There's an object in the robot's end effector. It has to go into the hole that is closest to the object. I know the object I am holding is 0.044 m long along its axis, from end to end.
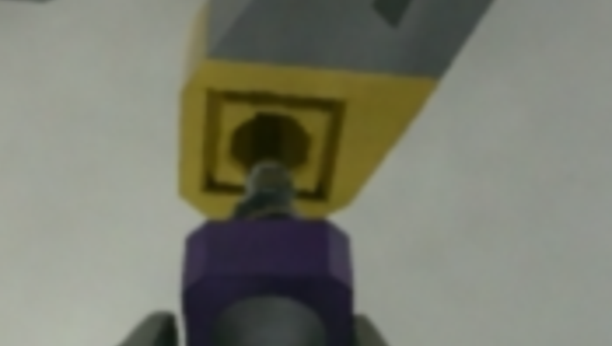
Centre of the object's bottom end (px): (268, 172)
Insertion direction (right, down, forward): [-0.04, -0.72, 0.69]
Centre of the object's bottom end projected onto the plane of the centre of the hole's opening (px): (268, 150)
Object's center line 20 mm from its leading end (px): (268, 262)
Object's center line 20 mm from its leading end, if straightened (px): (269, 269)
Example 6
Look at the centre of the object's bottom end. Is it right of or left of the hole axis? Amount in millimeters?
0.3 mm left
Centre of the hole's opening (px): (270, 148)
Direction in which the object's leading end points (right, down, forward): [-0.03, -0.67, 0.74]
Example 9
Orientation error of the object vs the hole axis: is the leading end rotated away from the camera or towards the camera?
Away
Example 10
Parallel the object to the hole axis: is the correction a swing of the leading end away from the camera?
No
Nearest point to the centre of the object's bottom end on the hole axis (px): (270, 170)
